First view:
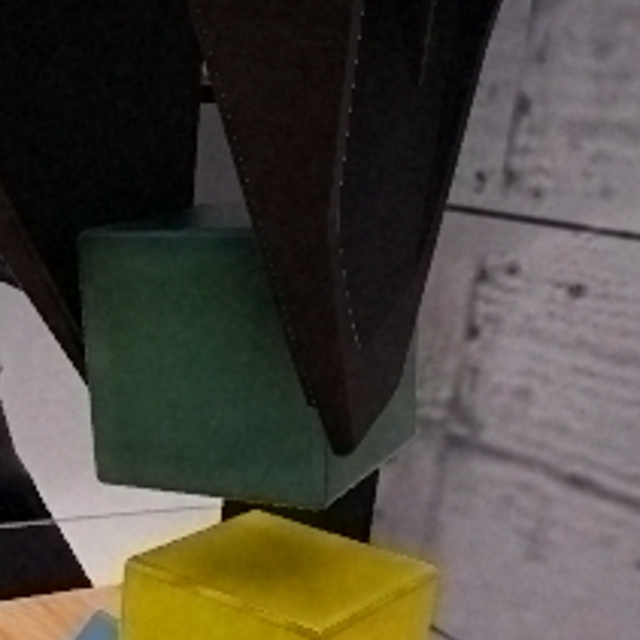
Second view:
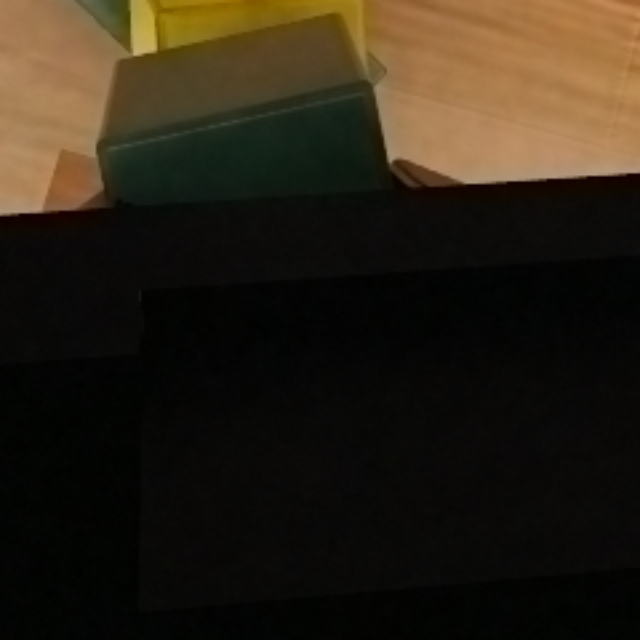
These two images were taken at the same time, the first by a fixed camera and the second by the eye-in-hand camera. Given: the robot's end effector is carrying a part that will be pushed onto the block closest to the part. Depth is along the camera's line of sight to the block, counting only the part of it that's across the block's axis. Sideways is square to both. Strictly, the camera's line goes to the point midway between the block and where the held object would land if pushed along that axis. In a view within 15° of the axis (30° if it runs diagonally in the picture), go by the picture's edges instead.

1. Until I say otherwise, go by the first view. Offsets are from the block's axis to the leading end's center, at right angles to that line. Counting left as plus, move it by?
-4 mm
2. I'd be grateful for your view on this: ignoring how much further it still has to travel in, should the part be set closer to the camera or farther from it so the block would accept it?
closer
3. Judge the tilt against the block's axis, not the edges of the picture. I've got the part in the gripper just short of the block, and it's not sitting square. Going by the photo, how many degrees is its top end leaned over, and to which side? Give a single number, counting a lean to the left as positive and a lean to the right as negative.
8°
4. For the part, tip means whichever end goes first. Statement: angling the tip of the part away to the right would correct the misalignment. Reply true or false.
false
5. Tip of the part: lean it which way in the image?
Left
